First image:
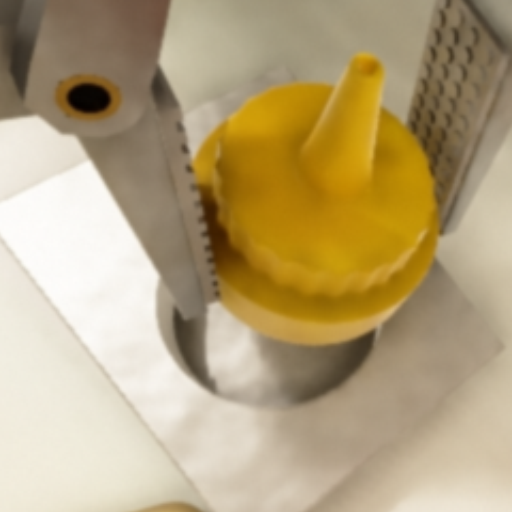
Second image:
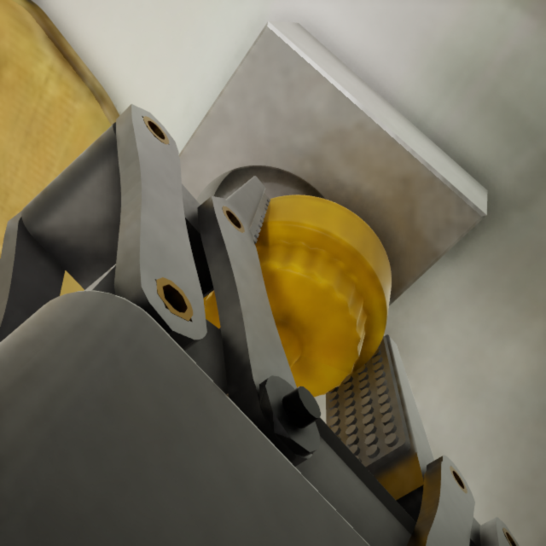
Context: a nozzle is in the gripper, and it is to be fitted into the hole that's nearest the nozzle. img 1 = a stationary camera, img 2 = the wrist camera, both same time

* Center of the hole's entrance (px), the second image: [263, 249]
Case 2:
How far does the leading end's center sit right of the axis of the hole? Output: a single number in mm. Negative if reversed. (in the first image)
10.6
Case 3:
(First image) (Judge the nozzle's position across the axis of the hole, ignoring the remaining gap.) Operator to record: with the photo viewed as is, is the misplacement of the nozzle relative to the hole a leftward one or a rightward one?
Rightward
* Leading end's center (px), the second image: [302, 276]
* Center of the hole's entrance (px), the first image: [276, 299]
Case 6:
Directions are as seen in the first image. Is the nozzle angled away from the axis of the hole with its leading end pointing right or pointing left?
Left
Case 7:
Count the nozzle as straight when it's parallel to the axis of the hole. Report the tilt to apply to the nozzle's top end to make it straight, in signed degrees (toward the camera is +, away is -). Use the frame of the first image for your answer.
+3°
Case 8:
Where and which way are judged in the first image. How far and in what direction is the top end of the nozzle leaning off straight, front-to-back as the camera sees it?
3° away from the camera
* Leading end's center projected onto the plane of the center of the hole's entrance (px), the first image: [312, 250]
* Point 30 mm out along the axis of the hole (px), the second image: [226, 284]
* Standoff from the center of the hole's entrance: 6.4 mm
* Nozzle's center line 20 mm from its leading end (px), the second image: [289, 310]
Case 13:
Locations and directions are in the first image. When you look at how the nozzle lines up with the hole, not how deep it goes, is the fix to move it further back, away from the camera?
No
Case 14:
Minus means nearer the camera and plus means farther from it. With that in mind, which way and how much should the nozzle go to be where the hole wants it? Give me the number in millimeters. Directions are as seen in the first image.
-11.9 mm
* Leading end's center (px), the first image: [312, 241]
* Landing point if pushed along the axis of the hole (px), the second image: [308, 269]
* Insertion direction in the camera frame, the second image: [0.33, -0.36, 0.88]
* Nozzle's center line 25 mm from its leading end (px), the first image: [327, 194]
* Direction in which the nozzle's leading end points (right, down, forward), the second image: [0.23, -0.47, 0.85]
